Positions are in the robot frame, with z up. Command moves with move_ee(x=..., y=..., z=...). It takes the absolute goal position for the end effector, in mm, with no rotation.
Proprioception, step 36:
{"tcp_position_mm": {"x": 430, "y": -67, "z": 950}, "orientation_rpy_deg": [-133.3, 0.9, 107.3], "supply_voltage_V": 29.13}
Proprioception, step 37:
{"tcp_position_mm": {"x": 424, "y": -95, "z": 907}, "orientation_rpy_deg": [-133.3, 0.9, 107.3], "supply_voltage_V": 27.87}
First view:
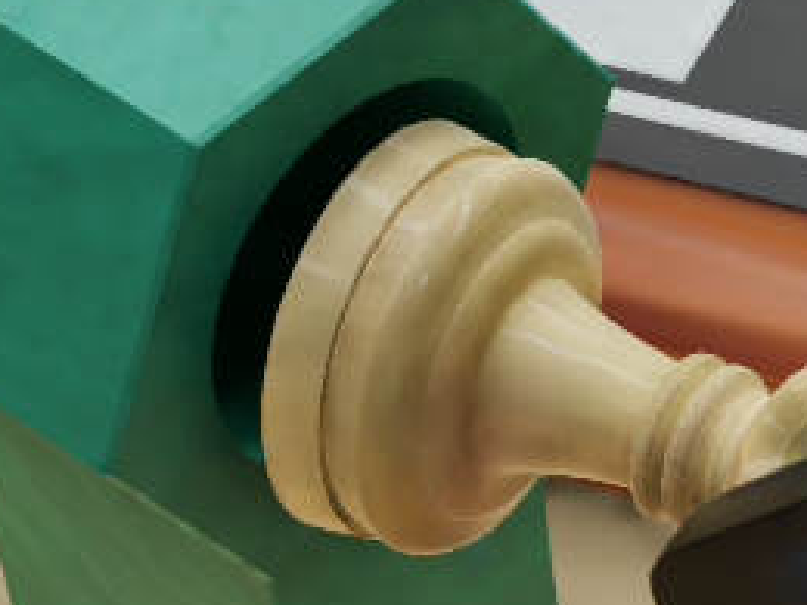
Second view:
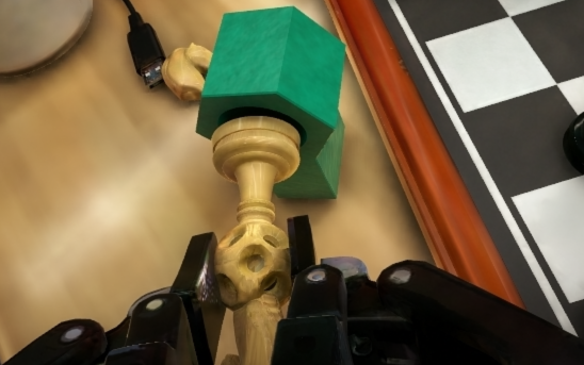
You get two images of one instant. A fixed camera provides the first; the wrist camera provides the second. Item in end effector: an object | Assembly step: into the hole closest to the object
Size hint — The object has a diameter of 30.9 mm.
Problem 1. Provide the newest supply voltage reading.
27.87 V

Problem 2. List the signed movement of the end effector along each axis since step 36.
{"x": -6, "y": -28, "z": -43}

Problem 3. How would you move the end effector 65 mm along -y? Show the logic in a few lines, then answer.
Now at {"x": 424, "y": -95, "z": 907}
Move by {"x": 0, "y": -65, "z": 0}
x: 424 + 0 = 424
y: -95 - 65 = -160
z: 907 + 0 = 907
Answer: move_ee(x=424, y=-160, z=907)
